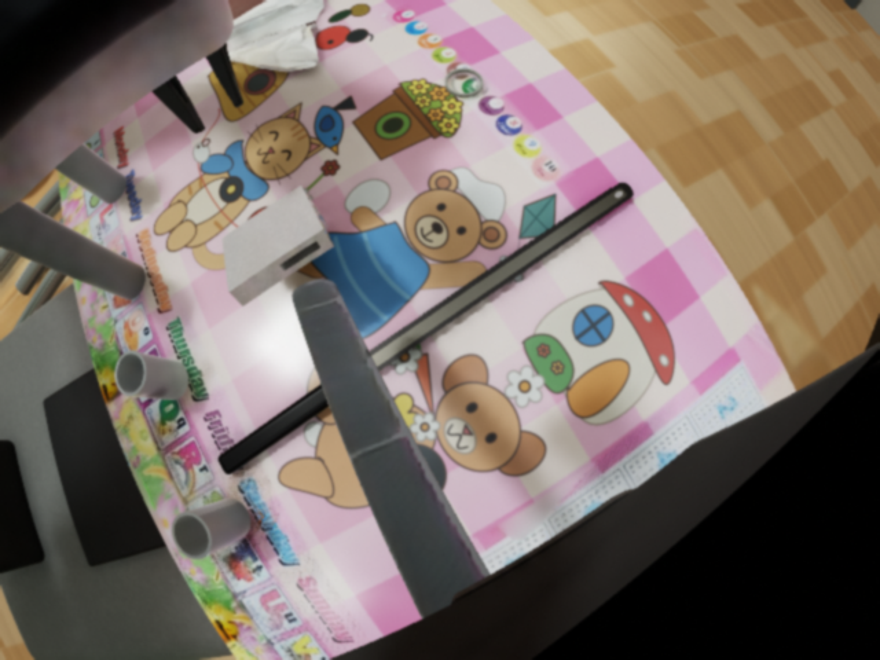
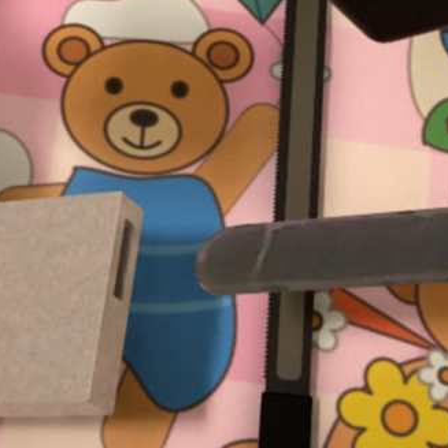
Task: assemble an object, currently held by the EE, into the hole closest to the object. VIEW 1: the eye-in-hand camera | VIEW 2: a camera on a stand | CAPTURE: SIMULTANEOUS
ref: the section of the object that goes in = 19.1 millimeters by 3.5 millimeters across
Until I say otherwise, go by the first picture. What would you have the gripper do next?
Twist the object 20° counterclockwise, as seen from its rear end. Move the object 2.6 mm towards the camera. Then push it straight in.
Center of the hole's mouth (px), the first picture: [300, 256]
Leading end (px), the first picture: [311, 283]
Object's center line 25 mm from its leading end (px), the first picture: [325, 320]
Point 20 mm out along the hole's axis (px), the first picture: [309, 280]
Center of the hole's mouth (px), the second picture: [123, 259]
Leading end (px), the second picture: [199, 261]
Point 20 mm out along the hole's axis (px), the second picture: [198, 254]
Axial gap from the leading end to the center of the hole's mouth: 19.0 mm
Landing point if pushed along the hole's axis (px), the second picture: [128, 265]
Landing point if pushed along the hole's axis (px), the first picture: [301, 260]
